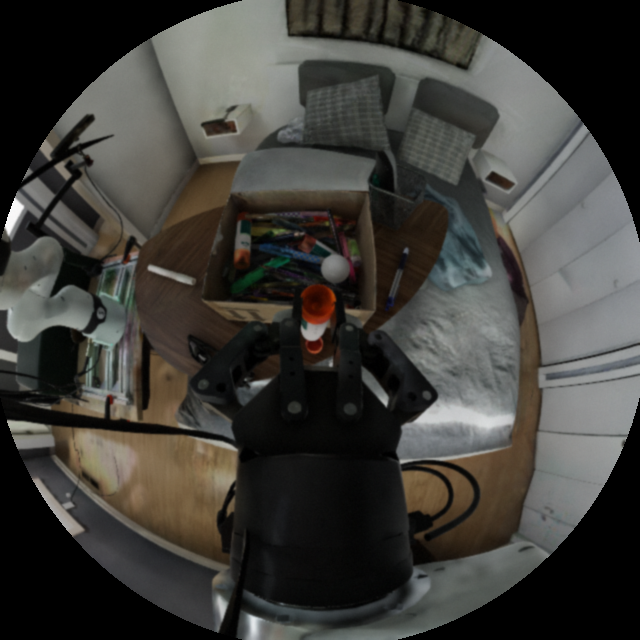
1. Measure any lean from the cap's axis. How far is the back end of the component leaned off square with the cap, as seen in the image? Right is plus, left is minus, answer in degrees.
5°
